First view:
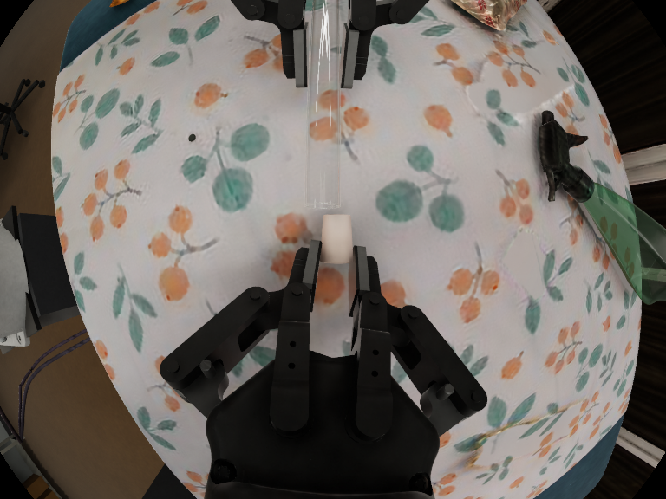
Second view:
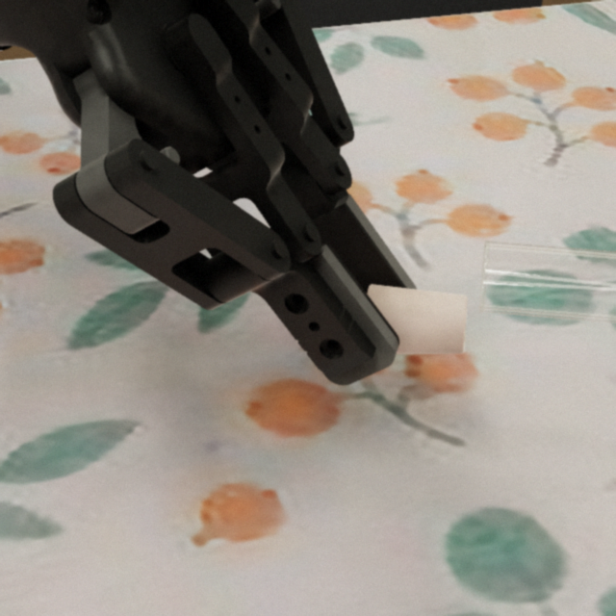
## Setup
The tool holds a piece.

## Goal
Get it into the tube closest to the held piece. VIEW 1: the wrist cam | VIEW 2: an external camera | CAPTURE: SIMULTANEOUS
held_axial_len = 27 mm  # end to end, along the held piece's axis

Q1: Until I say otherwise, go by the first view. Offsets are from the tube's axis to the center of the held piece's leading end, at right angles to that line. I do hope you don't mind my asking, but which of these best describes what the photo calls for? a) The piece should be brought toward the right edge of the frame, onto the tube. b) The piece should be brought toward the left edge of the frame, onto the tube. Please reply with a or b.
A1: b

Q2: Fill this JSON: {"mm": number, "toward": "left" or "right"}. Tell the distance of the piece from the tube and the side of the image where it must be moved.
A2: {"mm": 8.1, "toward": "left"}

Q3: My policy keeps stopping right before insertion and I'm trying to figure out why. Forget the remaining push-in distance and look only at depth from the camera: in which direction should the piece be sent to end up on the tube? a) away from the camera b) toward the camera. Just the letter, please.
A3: b

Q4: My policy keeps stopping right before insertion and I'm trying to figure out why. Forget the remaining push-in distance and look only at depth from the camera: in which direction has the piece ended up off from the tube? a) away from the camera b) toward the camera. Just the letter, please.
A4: a

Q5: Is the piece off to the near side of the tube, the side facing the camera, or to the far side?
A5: far

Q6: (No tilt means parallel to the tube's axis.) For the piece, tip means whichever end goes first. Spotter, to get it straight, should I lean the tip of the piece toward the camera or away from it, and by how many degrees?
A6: Away from the camera, 2°

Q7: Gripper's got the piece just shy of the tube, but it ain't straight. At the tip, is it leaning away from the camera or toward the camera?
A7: Toward

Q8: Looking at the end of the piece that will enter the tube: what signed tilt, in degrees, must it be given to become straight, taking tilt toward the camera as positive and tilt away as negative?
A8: -2°
